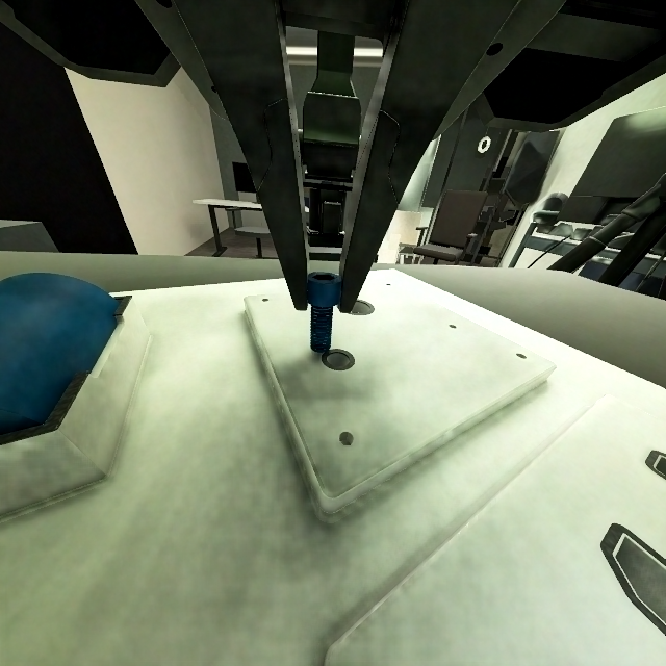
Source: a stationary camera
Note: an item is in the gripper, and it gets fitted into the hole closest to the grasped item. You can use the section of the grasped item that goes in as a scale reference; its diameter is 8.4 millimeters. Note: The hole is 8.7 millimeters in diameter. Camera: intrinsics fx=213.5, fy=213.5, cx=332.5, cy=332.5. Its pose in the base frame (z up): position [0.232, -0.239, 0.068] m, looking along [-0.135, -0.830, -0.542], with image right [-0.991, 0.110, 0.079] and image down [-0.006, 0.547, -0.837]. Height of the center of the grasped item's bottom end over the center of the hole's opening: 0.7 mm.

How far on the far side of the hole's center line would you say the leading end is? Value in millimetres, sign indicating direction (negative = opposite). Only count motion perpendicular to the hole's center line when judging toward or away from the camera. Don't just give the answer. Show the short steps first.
Leading end at [320, 347], hole at [338, 358]
Gap along the axis ≈ 0.7 mm
Pushed straight in, it lands at [320, 348]
Its miss has a component of 8.8 px away from the camera
Scale that way ≈ 1.57 px/mm
Offset = 8.8 / 1.57 = 5.6 mm
Final answer: 5.6

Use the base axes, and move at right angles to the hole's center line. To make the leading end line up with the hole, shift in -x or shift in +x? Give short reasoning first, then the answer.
Move right ≈ 7.4 mm, along [-0.99, 0.15, 0.00]
Move away from the camera ≈ -5.6 mm, along [-0.15, -0.99, 0.00]
x: 7.4 × -0.99 + -5.6 × -0.15 = -6.5 mm
Final answer: -x

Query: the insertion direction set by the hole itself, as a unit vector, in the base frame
[0.00, 0.00, -1.00]

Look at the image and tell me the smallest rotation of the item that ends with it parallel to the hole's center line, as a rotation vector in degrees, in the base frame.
[-1, 0, 0]

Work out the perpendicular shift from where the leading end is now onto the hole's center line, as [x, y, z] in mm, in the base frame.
[-6.4, 6.6, 0.0]
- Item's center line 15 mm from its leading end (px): [322, 314]
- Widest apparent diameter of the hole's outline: 23 px
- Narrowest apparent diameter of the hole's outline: 15 px
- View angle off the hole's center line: 50 deg
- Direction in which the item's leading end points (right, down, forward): [-0.08, 0.85, 0.53]
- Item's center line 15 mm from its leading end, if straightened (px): [322, 314]
